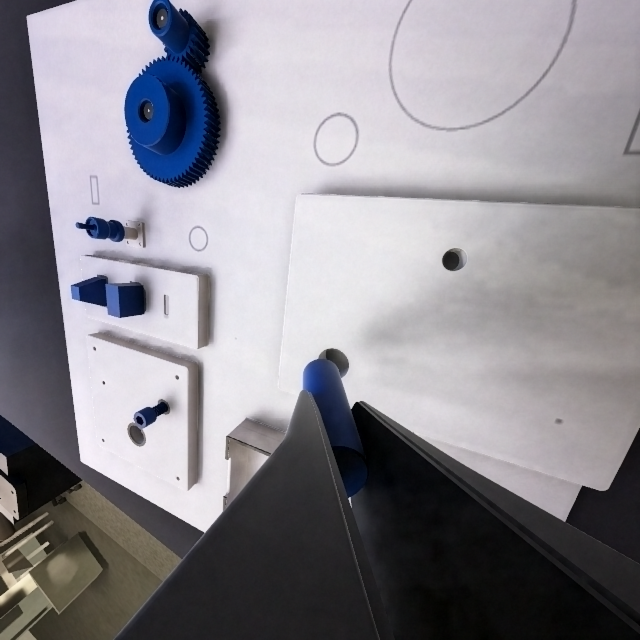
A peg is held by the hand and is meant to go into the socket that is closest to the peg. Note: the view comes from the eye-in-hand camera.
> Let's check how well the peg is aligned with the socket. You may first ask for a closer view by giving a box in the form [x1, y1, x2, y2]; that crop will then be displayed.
[200, 310, 360, 470]
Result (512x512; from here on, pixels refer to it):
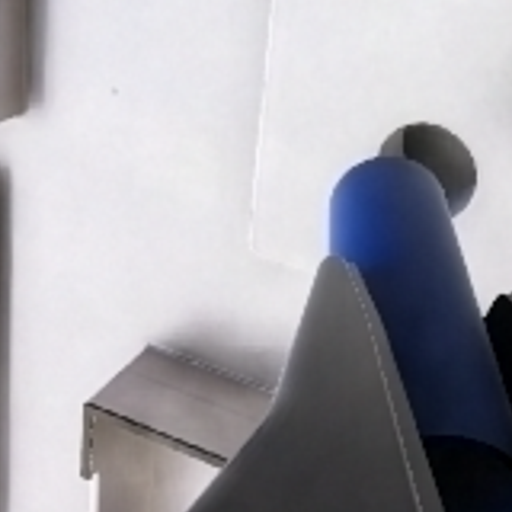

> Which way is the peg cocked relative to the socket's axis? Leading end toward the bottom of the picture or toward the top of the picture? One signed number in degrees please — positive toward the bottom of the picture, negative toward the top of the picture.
-4

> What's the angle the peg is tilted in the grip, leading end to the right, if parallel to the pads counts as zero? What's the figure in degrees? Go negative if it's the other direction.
0

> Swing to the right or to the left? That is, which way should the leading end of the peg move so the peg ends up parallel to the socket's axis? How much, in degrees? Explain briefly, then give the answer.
Leading end at (386, 208)
30 mm back along its center line: (409, 356)
If it were straight, that would be at (288, 329)
The difference has a component of 113.7 px to the right
At about 9.79 px/mm, that's 113.7 / 9.79 = 11.6 mm
Its back end leans asin(11.6 / 30) = 23° that way, so its leading end points to the left
=> Right, 23°

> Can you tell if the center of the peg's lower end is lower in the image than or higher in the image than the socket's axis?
Higher

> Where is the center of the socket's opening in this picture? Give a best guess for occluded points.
(425, 173)

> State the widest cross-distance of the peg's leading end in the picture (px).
117 px

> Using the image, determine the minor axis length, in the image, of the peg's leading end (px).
106 px

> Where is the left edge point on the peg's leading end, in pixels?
(328, 211)

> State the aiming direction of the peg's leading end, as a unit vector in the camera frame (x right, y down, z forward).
[-0.07, -0.25, 0.97]

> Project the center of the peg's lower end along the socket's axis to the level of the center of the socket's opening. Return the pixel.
(431, 154)

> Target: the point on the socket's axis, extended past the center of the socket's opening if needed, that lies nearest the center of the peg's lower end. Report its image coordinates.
(380, 230)
